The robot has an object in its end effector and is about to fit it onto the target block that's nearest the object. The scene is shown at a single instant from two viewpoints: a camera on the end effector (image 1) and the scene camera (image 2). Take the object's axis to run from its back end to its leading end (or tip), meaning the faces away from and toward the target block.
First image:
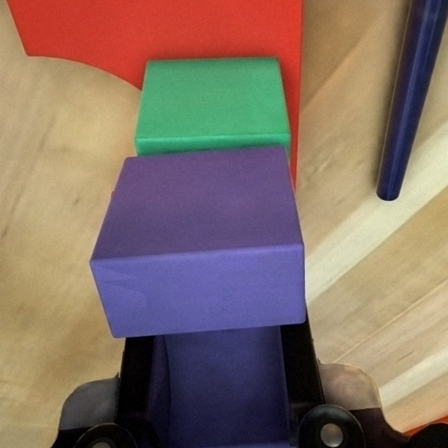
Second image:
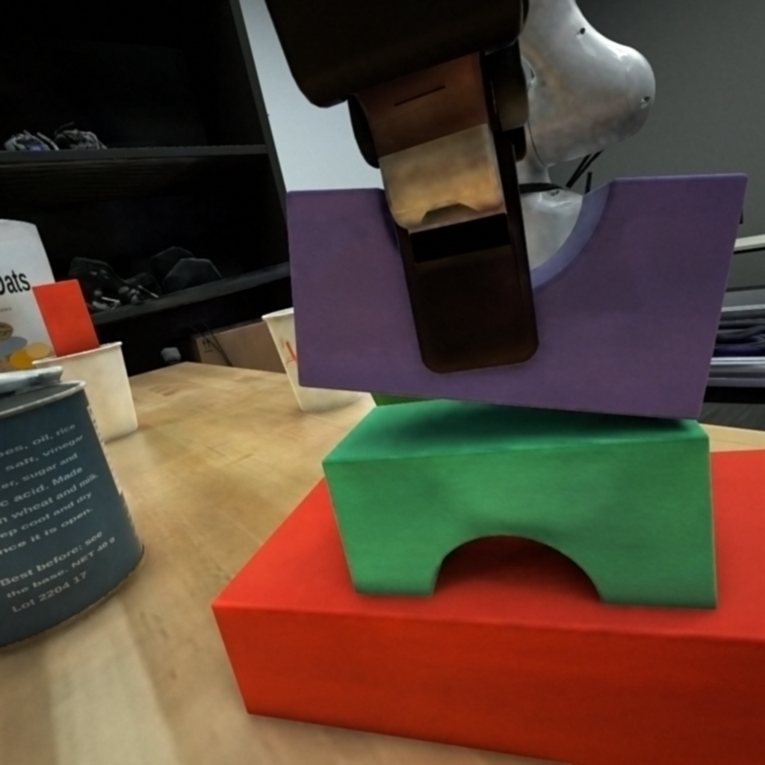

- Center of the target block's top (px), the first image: (223, 245)
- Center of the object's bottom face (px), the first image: (222, 276)
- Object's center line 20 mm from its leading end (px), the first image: (222, 329)
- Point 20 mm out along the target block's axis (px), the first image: (223, 303)
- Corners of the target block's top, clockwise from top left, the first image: (130, 140), (292, 132), (287, 318), (175, 324)
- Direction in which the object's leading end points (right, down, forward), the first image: [-0.06, -0.57, 0.82]
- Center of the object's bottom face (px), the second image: (483, 375)
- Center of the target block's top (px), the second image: (496, 415)
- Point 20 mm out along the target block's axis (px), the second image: (483, 331)
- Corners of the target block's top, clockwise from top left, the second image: (370, 404), (660, 374), (715, 434), (318, 460)
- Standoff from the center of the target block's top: 9.7 mm
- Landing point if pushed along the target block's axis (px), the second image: (489, 415)
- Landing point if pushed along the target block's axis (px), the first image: (222, 249)
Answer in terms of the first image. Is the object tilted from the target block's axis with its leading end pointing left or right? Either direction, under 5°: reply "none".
none
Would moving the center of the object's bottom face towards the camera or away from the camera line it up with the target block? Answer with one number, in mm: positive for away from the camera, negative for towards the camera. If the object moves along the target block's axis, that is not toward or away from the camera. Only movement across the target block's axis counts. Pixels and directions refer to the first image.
-1.6
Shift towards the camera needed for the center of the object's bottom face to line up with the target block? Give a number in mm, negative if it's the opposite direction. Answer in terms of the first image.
1.6
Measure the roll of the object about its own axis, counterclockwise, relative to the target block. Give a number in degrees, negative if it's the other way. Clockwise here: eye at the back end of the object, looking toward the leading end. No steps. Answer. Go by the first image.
2
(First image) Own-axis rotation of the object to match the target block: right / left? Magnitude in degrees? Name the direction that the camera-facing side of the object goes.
2° right
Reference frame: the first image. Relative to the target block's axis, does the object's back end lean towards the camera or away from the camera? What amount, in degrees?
12° towards
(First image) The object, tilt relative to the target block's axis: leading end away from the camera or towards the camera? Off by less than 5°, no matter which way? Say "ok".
Away
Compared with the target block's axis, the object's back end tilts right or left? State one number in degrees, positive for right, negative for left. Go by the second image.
12
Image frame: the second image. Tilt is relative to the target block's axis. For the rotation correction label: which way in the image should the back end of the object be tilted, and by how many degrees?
Left, 12°
